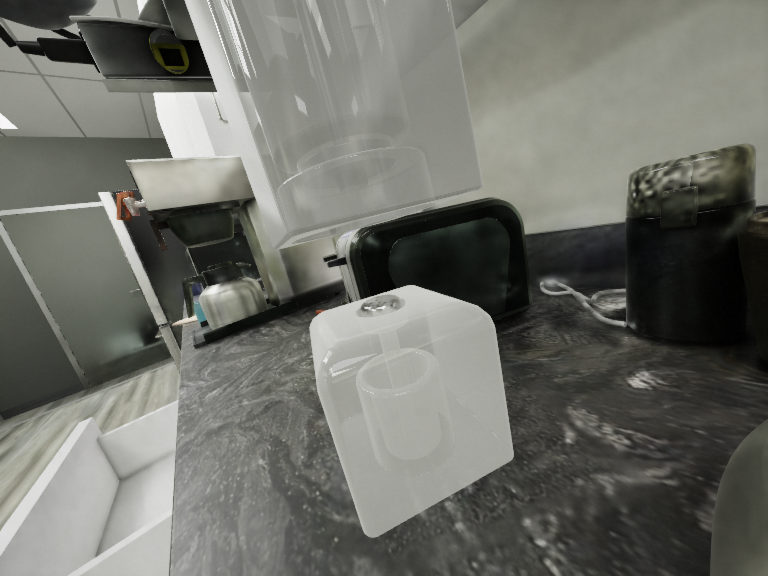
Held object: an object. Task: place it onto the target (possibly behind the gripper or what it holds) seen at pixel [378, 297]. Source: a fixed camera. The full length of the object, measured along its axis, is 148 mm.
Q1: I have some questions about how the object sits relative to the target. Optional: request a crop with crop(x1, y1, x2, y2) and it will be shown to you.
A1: crop(200, 50, 500, 350)
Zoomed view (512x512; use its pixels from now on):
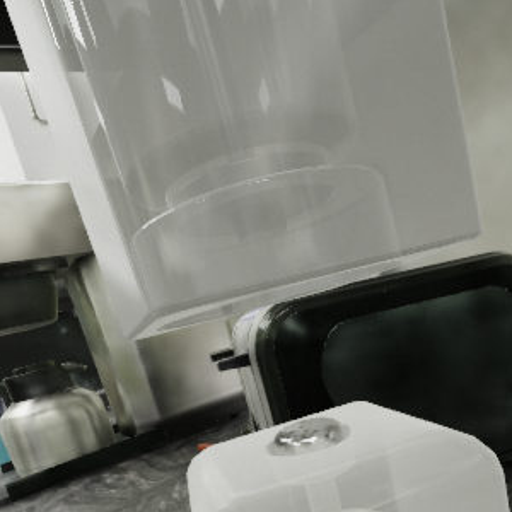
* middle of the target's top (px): (305, 423)
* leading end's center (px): (280, 297)
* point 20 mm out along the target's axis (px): (278, 312)
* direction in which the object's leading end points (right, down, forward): [0.26, 0.94, 0.21]
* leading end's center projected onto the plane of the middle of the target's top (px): (311, 424)

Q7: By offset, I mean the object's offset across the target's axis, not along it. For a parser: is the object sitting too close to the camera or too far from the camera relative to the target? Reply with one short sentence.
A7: It is too close to the camera.

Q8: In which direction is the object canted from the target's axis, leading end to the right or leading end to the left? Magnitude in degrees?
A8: right, 2°

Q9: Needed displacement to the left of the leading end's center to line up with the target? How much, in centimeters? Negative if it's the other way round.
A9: 0.1

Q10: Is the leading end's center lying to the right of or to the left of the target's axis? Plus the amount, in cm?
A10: right, 0.1 cm
